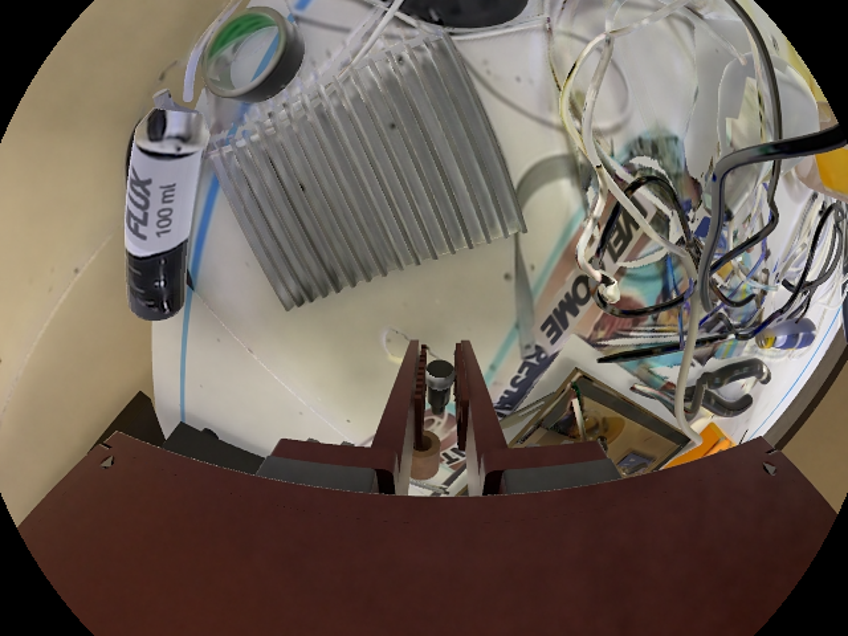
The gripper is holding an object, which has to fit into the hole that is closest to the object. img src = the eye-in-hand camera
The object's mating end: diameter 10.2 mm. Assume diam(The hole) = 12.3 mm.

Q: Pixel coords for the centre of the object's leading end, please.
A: [437, 409]
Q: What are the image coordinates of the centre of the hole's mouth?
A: [421, 443]
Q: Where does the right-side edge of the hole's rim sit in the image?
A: [432, 443]
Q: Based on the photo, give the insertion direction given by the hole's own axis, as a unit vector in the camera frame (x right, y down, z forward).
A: [-0.01, 0.89, 0.45]
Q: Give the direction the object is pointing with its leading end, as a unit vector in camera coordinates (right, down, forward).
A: [0.00, 0.80, 0.60]
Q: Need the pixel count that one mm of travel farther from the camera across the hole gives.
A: 1.3
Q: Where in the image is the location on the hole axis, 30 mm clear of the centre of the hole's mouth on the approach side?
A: [421, 404]
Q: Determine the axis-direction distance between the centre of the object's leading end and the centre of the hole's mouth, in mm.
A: 34.1
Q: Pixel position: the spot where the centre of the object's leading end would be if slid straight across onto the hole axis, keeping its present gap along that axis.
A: [421, 397]
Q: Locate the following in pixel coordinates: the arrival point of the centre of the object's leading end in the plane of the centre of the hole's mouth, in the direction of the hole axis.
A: [435, 454]
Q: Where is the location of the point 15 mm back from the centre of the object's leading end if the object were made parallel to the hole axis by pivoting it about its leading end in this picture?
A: [439, 384]
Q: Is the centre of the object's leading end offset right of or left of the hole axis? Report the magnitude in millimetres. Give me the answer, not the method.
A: 7.7 mm right
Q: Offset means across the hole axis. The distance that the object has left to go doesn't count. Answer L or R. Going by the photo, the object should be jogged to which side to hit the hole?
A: L
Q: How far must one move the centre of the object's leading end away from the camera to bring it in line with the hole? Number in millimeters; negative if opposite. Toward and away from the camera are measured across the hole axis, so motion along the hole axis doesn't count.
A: 8.0
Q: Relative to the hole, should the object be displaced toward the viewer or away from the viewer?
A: Away from the viewer
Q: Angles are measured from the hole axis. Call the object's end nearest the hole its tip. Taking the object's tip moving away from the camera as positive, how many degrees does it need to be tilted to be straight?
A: -10°
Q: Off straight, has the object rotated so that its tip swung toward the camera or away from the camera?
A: Away from the camera
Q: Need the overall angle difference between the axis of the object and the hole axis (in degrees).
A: 10
